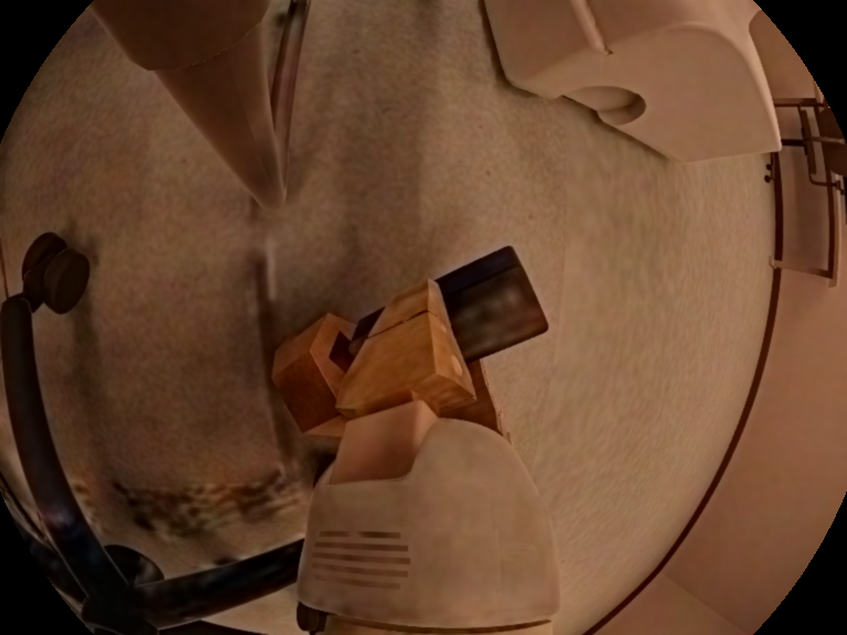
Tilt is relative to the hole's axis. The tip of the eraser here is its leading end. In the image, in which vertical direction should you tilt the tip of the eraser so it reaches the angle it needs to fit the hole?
Down
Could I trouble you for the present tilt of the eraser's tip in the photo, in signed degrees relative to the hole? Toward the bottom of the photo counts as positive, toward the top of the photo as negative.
-6.2°
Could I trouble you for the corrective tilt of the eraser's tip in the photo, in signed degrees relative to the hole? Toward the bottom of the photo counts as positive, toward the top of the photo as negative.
+6.2°
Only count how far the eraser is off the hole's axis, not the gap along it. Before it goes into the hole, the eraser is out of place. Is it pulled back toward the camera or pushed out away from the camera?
Pulled back
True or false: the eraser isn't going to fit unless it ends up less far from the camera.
False
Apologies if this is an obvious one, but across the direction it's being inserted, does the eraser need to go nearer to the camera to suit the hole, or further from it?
further
